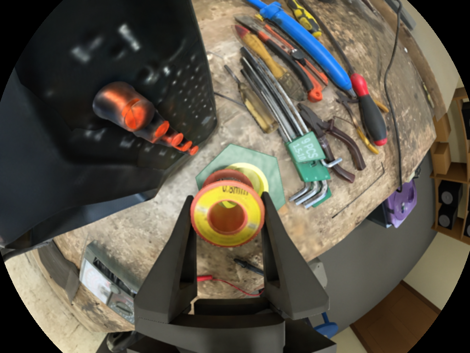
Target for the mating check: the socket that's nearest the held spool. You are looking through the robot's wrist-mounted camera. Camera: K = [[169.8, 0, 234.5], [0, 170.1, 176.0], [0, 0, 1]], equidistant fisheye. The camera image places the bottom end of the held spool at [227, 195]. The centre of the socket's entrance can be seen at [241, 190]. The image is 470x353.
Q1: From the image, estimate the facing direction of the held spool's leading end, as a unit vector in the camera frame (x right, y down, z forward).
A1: [-0.02, -0.20, 0.98]
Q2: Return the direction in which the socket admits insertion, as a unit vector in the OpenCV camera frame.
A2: [-0.02, -0.10, 0.99]
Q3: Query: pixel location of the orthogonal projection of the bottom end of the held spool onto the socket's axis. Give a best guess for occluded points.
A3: [244, 197]
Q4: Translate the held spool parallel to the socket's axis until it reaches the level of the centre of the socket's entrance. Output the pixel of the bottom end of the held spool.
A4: [228, 189]
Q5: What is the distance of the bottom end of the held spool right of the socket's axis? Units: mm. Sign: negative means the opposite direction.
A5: -13.8
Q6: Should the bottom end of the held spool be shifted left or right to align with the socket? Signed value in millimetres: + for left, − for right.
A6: -13.8
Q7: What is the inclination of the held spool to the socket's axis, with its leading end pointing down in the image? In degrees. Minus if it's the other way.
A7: -6
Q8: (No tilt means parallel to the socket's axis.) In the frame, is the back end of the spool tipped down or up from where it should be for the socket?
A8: down
